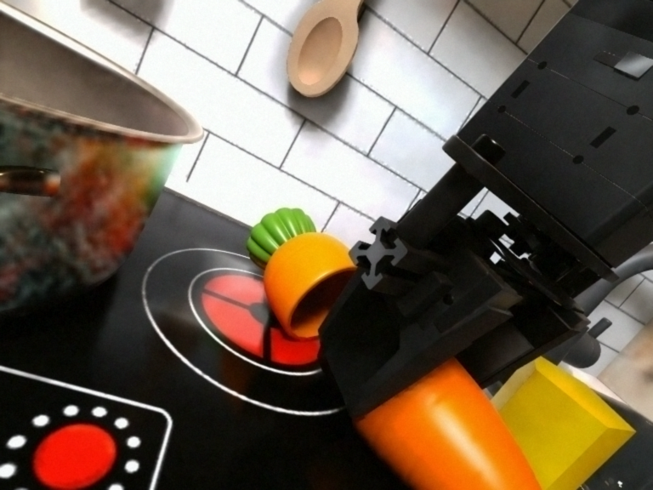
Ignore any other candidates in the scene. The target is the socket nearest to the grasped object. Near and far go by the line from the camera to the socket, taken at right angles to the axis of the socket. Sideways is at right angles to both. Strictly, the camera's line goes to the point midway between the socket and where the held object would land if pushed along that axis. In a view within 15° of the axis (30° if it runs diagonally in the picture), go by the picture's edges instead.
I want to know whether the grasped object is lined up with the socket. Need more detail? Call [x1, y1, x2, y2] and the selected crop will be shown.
[140, 90, 540, 490]
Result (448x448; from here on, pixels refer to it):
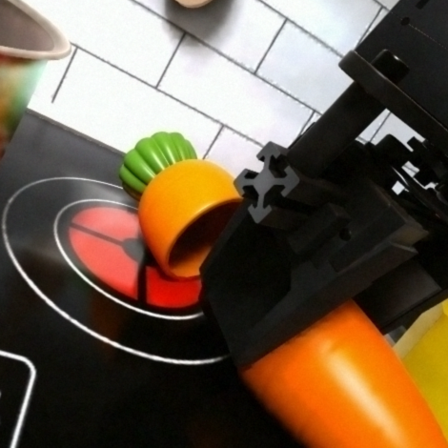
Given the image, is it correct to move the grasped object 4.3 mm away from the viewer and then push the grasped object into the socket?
Not yet. That move goes the wrong way. Swing the grasped object's tail end 4.0° to the left and 10.2° away from the viewer, pivoting on its leading end. Shift the grasped object 4.3 mm toward the viewer. Then push it straight in.
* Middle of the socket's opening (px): (214, 240)
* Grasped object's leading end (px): (242, 277)
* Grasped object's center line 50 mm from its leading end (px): (371, 424)
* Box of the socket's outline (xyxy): [168, 201, 255, 276]
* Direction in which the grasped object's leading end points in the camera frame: [-0.52, -0.47, 0.71]
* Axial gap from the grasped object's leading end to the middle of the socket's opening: 13.9 mm
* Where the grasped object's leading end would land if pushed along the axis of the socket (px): (218, 245)
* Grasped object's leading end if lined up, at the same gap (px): (238, 273)
